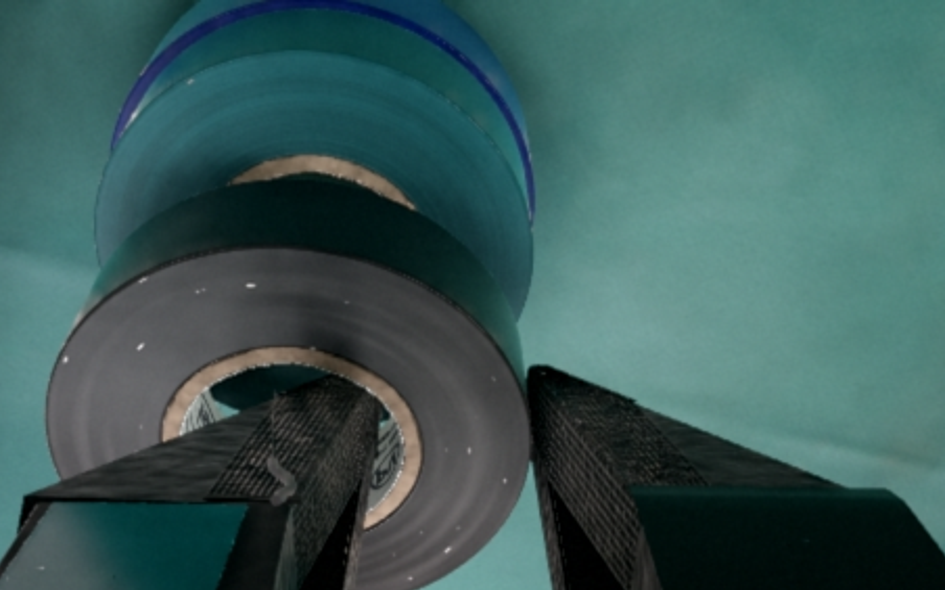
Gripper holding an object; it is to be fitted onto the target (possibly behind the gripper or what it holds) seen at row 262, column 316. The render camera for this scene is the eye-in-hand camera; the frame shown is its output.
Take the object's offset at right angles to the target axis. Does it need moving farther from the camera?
No.
